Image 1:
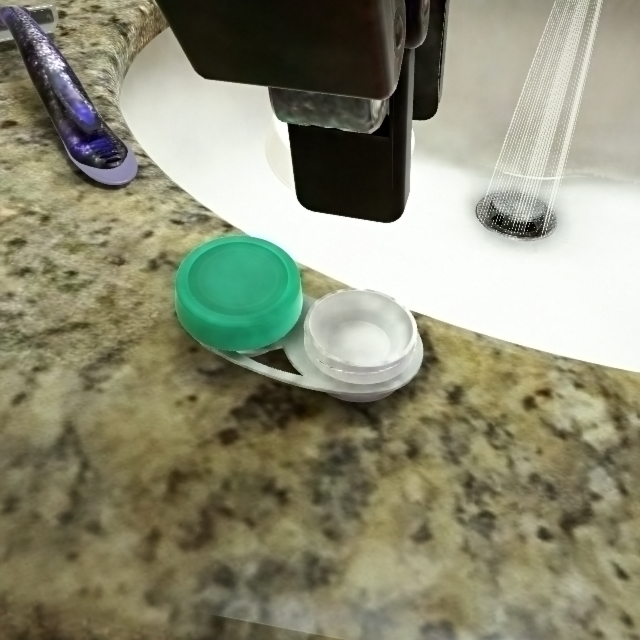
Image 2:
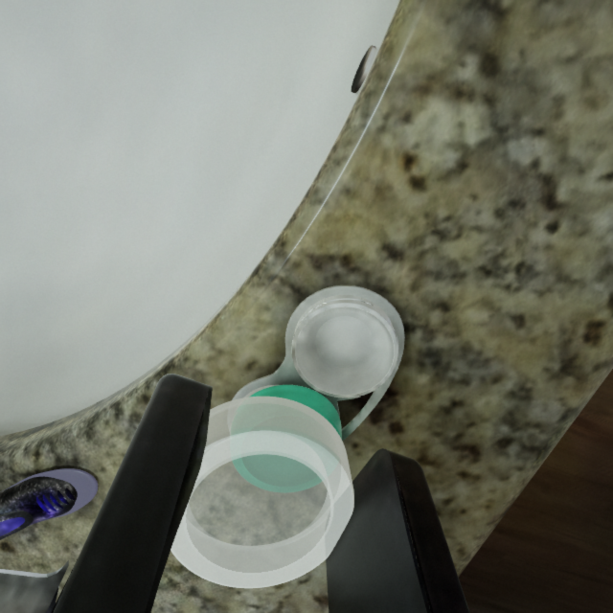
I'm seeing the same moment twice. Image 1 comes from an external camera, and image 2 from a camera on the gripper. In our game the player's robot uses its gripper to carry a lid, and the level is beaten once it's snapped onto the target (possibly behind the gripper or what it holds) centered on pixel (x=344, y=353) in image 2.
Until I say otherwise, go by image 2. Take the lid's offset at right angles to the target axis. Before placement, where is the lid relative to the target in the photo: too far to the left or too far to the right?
It's too far to the left.
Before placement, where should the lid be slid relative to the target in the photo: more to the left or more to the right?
It should be slid more to the right.
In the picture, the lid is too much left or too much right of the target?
Too much left
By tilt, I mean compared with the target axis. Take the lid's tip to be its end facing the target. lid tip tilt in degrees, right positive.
-11
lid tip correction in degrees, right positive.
11
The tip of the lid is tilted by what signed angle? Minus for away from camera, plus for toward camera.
-6°
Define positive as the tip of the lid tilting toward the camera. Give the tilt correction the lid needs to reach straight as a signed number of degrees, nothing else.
6
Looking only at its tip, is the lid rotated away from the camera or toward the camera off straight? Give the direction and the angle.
Away from the camera, 6°
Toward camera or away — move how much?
7.0 mm toward the camera.
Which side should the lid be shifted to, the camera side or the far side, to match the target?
The camera side, 7.0 mm.
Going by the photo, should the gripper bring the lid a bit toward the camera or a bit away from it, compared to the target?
A bit toward the camera, 7.0 mm.
